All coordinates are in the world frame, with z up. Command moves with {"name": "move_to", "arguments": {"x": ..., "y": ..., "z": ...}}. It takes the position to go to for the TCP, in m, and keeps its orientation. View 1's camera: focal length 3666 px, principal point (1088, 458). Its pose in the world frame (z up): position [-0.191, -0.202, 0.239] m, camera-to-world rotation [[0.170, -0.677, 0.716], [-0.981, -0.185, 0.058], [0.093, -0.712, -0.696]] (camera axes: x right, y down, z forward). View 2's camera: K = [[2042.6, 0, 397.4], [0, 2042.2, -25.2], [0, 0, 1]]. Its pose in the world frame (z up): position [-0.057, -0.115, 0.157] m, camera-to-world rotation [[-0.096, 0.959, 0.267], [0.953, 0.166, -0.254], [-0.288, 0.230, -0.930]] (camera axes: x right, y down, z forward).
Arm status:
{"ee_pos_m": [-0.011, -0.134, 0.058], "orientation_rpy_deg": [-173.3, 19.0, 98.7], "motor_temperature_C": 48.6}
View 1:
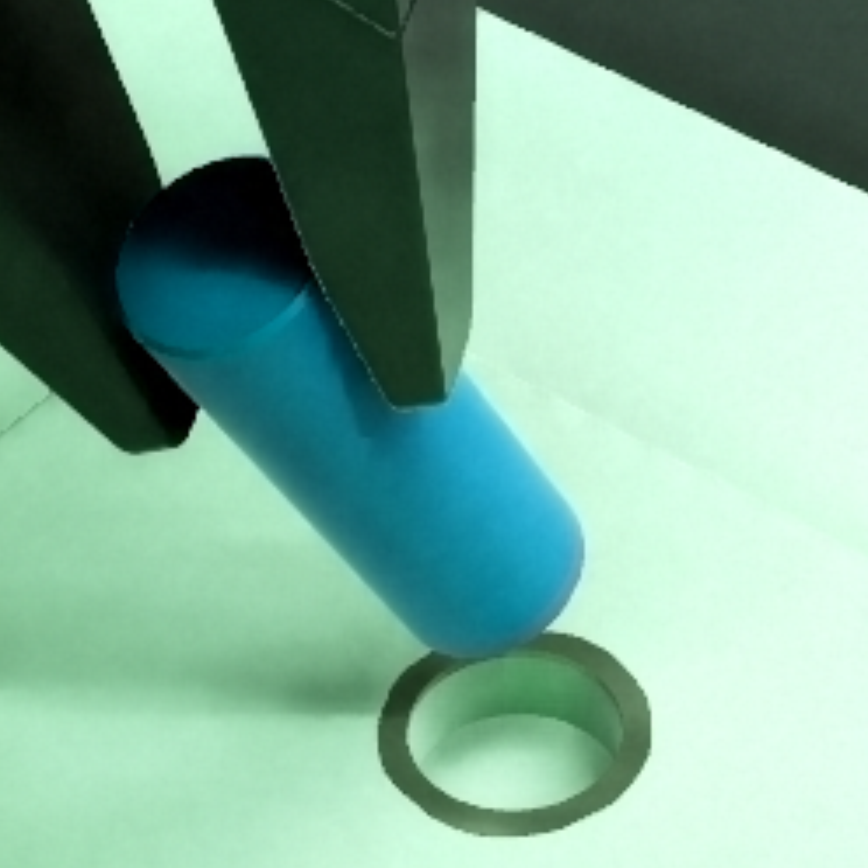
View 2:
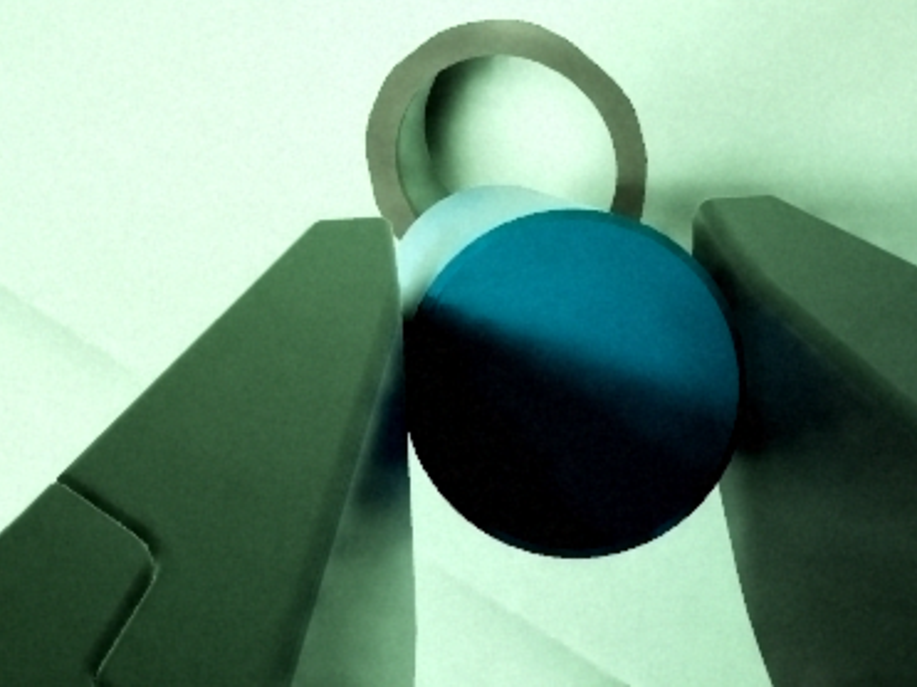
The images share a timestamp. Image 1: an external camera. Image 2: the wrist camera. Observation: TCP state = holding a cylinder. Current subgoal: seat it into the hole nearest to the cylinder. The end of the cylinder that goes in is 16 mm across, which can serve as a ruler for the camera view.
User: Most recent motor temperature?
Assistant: 48.6 C

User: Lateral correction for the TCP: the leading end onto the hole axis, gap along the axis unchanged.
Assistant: {"name": "move_to", "arguments": {"x": -0.016, "y": -0.137, "z": 0.058}}
